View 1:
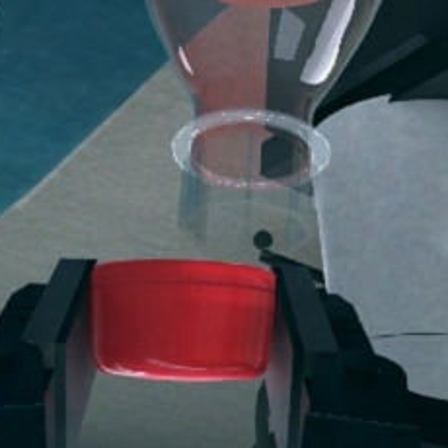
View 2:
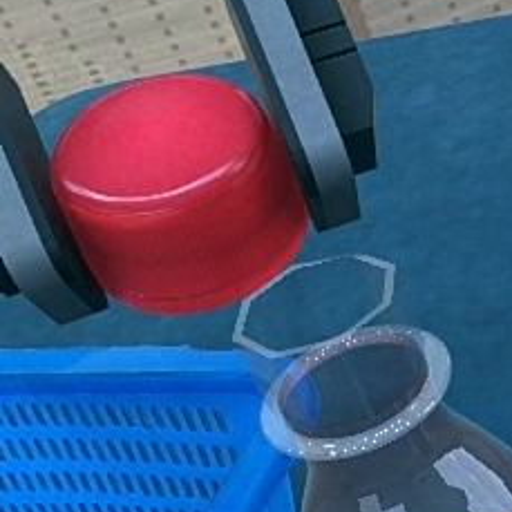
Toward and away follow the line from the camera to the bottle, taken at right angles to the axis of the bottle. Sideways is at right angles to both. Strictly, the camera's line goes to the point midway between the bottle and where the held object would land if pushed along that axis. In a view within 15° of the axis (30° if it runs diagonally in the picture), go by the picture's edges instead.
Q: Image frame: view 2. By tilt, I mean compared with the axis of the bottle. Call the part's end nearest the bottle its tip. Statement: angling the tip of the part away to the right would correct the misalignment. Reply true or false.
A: true
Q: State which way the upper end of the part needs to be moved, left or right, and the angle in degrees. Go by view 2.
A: Left, 2 degrees
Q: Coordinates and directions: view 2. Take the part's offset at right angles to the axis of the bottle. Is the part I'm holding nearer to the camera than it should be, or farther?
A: It's farther than it should be.
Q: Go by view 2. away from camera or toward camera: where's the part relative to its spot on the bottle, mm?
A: away from camera, 9 mm
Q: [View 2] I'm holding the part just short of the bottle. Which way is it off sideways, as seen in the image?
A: Left.
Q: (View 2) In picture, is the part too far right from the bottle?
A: No
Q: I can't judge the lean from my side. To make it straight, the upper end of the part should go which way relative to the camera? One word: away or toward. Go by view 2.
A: away
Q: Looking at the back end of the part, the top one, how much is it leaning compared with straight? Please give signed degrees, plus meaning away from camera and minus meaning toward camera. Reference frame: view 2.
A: -15°
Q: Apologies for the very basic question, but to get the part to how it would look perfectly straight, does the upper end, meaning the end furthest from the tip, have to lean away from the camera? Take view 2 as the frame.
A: Yes
